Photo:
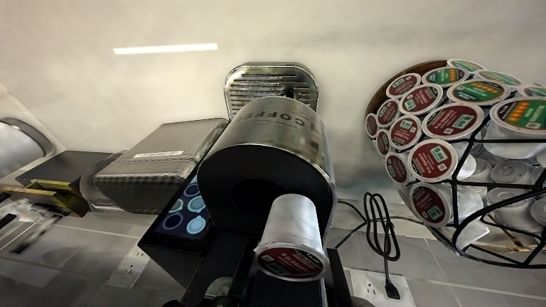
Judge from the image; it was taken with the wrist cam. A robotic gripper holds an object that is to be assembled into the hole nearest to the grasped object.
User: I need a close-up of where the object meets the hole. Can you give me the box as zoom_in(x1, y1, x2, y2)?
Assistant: zoom_in(200, 77, 430, 307)
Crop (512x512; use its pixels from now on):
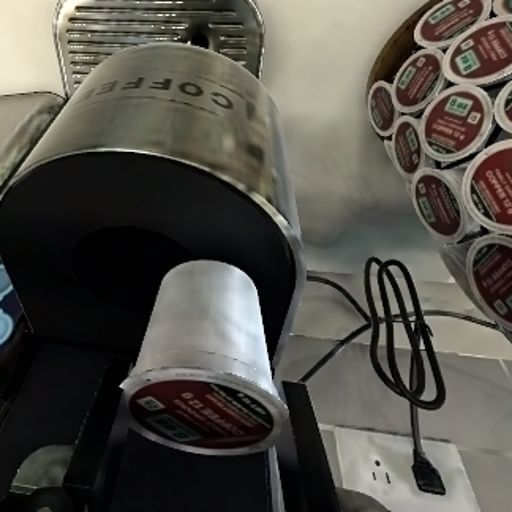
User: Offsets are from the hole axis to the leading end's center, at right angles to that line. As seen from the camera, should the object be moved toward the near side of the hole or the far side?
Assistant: far
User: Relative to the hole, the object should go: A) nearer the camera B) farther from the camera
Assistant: B
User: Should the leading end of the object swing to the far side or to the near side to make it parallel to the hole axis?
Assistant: Near side
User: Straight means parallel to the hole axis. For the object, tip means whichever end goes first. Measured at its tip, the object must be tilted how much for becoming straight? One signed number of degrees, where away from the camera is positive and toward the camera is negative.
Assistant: -3.8°
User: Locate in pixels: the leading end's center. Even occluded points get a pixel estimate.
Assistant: (208, 289)
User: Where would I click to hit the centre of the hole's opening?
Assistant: (137, 274)
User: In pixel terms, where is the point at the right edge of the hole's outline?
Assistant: (206, 286)
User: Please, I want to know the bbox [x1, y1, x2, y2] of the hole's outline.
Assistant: [71, 226, 206, 313]
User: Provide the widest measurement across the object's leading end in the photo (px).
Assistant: 93
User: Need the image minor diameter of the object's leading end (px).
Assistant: 60
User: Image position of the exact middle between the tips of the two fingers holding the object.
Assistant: (201, 389)
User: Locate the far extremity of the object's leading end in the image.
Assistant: (201, 316)
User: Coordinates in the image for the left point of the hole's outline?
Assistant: (70, 261)
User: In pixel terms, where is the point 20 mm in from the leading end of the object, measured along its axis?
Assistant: (204, 337)
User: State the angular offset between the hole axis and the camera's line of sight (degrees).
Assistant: 54.9
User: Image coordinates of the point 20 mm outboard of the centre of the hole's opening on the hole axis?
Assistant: (126, 319)
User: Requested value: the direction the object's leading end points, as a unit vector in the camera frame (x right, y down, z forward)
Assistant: [0.15, -0.56, 0.81]
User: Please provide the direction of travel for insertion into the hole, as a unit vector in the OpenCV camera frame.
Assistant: [0.16, -0.61, 0.77]
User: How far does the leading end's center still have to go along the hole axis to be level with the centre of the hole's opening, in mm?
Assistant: 4 mm
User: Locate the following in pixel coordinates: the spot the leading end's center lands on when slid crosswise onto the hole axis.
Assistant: (135, 283)
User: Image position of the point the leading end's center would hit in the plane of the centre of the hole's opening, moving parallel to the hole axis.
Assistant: (208, 279)
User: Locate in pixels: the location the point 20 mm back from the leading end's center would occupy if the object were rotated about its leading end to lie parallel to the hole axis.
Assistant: (204, 339)
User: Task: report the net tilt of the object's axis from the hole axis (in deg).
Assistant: 3.8
